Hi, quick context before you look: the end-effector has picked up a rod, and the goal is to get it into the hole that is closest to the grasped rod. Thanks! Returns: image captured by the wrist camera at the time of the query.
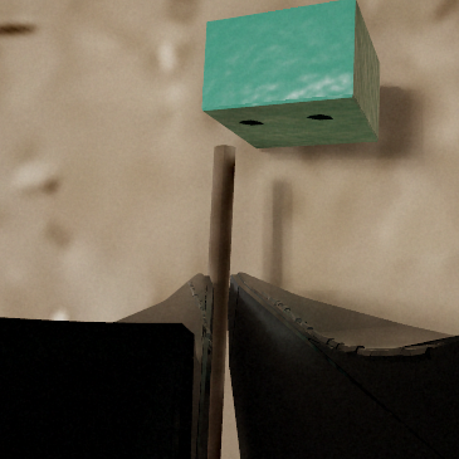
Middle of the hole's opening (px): [250, 122]
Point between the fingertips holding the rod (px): [218, 266]
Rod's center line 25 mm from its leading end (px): [219, 261]
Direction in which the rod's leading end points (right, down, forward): [0.05, -0.99, 0.10]
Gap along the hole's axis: 5.5 mm
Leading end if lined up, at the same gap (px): [248, 147]
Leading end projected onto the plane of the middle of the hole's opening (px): [227, 121]
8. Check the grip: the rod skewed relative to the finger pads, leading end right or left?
Right
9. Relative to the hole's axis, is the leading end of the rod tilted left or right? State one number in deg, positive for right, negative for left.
0
